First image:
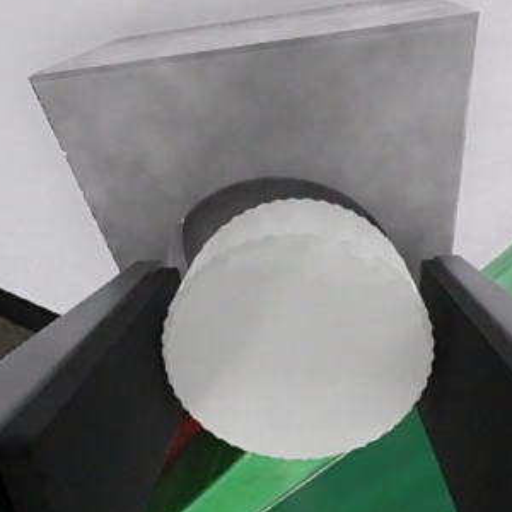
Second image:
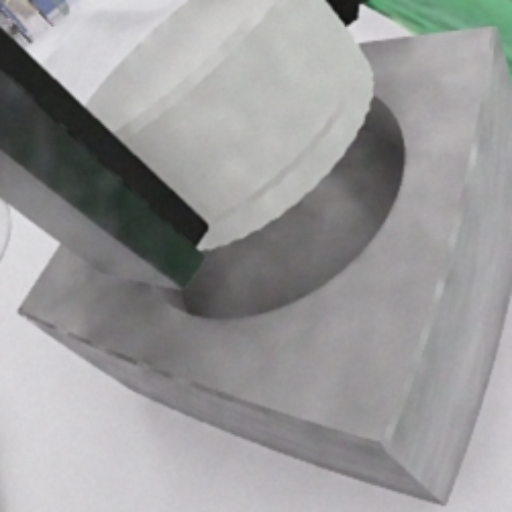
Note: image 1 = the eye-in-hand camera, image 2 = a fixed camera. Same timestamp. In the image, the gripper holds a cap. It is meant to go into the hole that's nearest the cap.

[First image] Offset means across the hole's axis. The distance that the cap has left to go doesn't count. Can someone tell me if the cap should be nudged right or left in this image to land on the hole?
It should be nudged left.
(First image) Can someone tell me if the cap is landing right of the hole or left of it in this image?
It's landing right of it.
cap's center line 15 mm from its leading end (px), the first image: (297, 352)
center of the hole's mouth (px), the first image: (281, 285)
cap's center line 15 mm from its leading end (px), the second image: (186, 64)
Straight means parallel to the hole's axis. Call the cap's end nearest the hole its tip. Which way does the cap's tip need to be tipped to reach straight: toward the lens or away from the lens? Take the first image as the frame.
Toward the lens, by 12°.
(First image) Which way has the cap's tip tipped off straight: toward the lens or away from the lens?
Away from the lens, by 12°.
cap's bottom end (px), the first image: (299, 304)
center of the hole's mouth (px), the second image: (261, 185)
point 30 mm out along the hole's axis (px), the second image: (138, 24)
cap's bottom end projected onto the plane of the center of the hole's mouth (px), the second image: (274, 167)
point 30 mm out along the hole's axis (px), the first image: (266, 420)
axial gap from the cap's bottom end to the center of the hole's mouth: 5 mm
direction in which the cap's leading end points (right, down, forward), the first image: [0.01, -0.46, 0.89]
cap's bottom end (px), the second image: (256, 142)
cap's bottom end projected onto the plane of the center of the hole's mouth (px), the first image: (300, 286)
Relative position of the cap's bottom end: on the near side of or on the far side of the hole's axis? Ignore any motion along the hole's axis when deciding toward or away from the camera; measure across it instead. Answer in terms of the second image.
far side
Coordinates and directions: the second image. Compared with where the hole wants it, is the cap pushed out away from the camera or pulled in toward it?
Pushed out
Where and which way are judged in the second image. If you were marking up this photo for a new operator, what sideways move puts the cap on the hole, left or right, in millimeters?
Left, 3 mm
